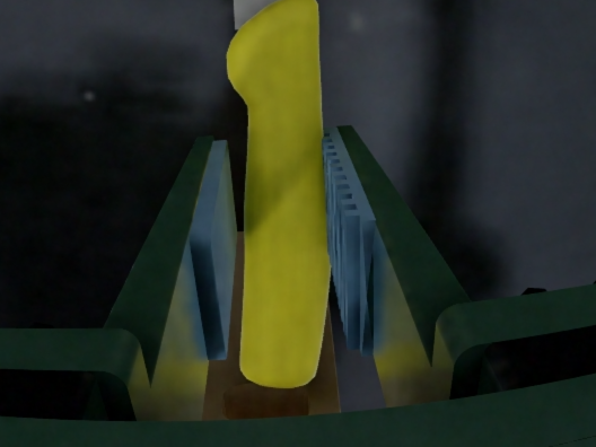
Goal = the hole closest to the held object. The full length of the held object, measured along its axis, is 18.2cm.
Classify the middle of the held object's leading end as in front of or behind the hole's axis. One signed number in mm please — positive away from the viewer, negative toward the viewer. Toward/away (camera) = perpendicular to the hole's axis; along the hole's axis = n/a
0.4

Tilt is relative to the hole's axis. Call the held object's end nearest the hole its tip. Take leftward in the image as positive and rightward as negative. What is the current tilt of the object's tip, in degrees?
1.8°

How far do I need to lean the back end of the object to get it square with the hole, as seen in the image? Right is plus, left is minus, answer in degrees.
-1.8°

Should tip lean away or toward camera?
away

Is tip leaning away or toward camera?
toward

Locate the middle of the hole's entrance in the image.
x=265, y=403

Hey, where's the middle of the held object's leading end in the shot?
x=281, y=383

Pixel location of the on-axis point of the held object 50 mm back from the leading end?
x=283, y=204

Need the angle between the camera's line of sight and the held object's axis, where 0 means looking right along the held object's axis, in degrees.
48.7 deg

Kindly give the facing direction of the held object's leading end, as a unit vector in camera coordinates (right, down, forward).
[0.01, 0.94, 0.34]

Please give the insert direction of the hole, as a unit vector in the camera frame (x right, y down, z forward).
[0.05, 0.85, 0.53]

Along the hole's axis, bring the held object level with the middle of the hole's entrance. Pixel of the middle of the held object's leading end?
x=281, y=402

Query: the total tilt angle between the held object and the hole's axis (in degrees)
11.8 deg
